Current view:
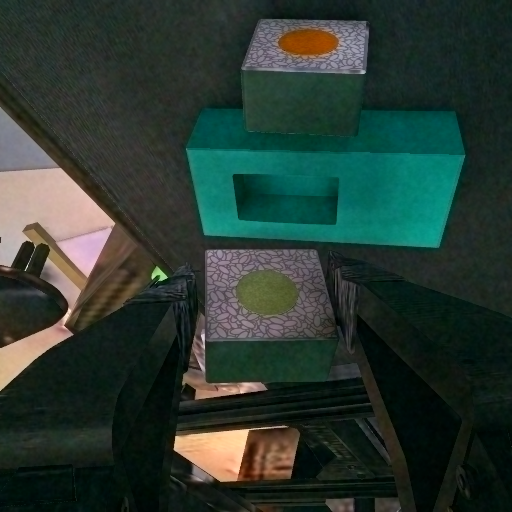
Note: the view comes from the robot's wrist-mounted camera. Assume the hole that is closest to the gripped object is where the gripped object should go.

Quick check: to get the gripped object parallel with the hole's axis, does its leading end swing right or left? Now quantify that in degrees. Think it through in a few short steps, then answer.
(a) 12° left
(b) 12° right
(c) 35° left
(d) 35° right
Leading end at (259, 270)
30 mm back along its center line: (267, 342)
If it were straight, that would be at (244, 346)
The difference has a component of 21.2 px right
At about 3.38 px/mm, that's 21.2 / 3.38 = 6.3 mm
Its rear end leans asin(6.3 / 30) = 12° that way, so its leading end points left
Answer: b

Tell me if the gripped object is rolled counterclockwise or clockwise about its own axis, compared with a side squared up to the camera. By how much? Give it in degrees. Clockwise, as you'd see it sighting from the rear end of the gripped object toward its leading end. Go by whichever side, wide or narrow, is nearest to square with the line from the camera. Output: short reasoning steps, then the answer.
Across its leading end, its midline runs from (205, 271) to (312, 270)
Square to the camera, that would run from (205, 276) to (313, 265)
So it's rolled about 8° clockwise
Answer: Clockwise, 8°

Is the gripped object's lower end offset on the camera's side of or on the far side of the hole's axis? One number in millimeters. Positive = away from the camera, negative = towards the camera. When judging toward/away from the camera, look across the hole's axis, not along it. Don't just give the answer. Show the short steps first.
Leading end at (259, 270), hole at (285, 200)
Gap along the axis ≈ 34.6 mm
Pushed straight in, it lands at (272, 203)
Its miss has a component of 6.0 px away from the camera
Scale that way ≈ 1.97 px/mm
Offset = 6.0 / 1.97 = 3.0 mm
Answer: +3.0

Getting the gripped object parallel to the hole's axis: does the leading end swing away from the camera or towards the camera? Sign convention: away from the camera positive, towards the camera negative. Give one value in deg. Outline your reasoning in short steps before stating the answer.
If it were straight, the gripped object would be seen about 50° from end-on
It's seen about 45° from end-on
Its rear end leans 50 - 45 = 5° towards the camera, so its leading end points away from the camera
Answer: -5

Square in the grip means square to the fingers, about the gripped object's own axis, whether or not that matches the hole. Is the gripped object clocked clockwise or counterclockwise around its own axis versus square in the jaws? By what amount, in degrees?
Clockwise, 5°

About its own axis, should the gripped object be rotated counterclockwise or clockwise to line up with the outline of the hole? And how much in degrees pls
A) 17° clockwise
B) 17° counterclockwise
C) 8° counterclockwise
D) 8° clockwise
C
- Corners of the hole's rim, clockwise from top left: (232, 173), (339, 176), (336, 225), (238, 220)
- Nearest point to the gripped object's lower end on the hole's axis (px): (274, 267)
